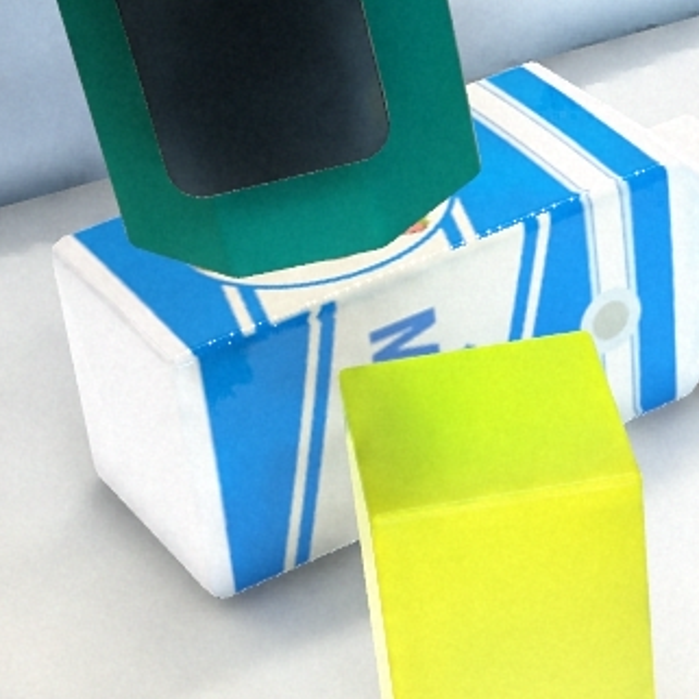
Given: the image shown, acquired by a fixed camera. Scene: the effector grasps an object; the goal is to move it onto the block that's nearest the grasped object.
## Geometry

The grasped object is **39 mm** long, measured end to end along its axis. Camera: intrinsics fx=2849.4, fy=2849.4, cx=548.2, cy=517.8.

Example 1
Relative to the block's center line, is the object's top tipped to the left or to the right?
left
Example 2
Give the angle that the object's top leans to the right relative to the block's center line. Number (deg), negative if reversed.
-5
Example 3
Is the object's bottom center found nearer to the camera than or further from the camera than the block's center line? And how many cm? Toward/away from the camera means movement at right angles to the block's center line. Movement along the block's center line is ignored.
1.5 cm further
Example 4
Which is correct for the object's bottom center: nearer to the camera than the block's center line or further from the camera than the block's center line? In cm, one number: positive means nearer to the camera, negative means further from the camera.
-1.5
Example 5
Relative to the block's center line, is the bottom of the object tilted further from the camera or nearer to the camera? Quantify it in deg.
0°
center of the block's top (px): (484, 419)
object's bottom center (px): (303, 175)
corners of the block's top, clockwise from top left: (334, 365), (591, 324), (645, 476), (367, 521)
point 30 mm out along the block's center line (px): (460, 179)
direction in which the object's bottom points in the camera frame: [0.16, 0.78, 0.61]
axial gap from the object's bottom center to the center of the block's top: 2.4 cm
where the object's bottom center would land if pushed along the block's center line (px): (328, 358)
